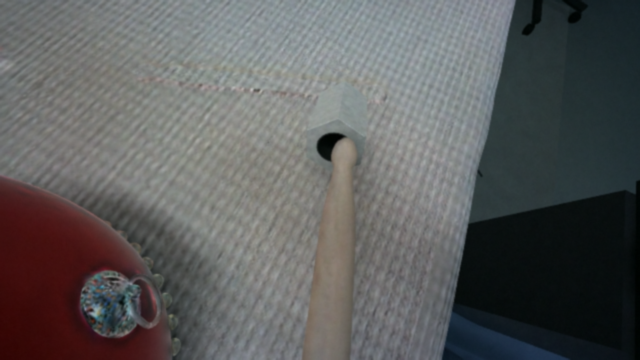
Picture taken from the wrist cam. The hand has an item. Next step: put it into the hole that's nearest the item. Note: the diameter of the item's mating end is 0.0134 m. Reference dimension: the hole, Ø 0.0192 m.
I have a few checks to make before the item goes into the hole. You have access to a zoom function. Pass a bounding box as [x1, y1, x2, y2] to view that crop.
[270, 110, 410, 250]
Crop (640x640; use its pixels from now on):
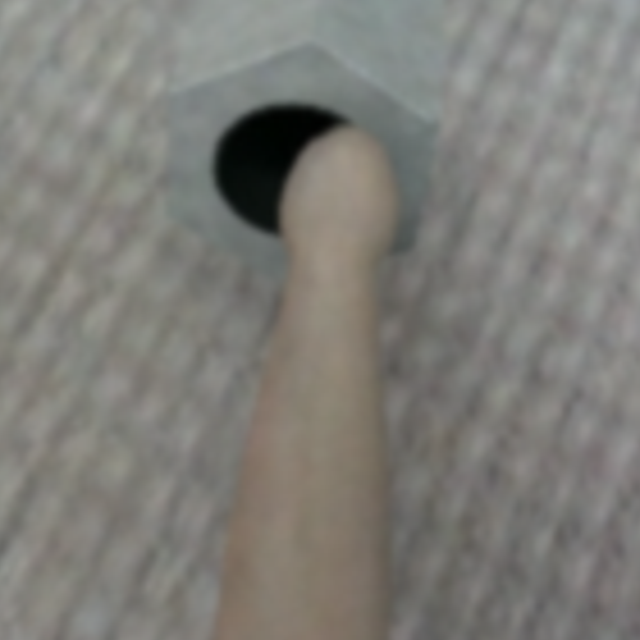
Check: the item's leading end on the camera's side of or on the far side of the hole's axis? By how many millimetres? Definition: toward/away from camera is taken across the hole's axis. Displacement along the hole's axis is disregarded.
camera's side, 6.6 mm
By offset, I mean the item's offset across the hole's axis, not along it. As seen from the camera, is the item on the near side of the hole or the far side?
near
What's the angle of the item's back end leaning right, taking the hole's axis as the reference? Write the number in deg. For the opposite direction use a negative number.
2
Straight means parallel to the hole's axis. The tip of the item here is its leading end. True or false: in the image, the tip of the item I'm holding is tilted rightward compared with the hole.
False
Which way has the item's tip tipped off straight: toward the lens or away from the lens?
Toward the lens, by 14°.
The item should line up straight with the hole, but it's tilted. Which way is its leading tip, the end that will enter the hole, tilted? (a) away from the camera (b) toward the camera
b
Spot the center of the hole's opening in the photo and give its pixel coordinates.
(295, 175)
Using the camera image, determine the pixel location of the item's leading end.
(348, 138)
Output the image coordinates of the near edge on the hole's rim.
(304, 107)
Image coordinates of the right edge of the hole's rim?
(373, 186)
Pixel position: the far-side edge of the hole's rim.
(287, 235)
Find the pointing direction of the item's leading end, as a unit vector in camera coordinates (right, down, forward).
[0.13, -0.83, 0.53]
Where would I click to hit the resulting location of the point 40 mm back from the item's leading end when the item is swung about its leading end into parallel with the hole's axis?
(318, 383)
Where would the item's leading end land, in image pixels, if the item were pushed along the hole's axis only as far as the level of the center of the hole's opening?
(348, 135)
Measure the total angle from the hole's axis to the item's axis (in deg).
14°
